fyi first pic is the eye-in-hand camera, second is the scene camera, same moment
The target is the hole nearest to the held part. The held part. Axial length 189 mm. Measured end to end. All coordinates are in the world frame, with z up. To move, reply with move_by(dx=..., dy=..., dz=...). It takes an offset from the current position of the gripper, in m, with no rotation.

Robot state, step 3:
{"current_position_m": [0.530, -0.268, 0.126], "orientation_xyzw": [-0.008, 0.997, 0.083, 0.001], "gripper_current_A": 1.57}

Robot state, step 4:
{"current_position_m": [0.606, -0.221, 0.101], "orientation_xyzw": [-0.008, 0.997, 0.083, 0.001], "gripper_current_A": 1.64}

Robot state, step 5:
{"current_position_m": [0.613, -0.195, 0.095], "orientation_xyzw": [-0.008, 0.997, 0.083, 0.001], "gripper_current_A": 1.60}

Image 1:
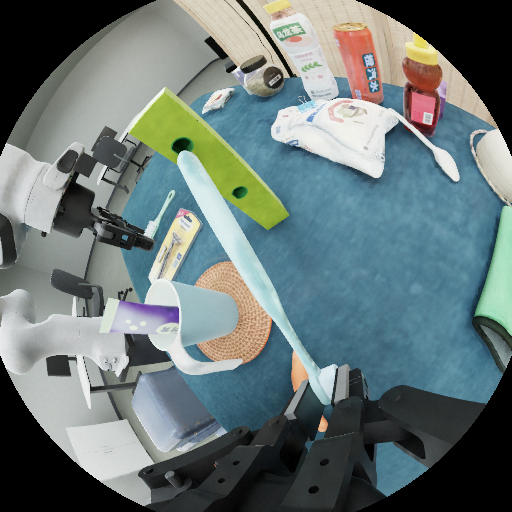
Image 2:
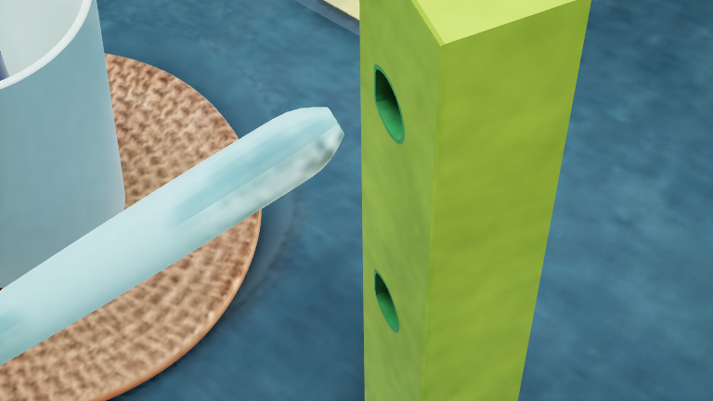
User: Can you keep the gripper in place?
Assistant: move_by(dx=0.000, dy=0.000, dz=0.000)
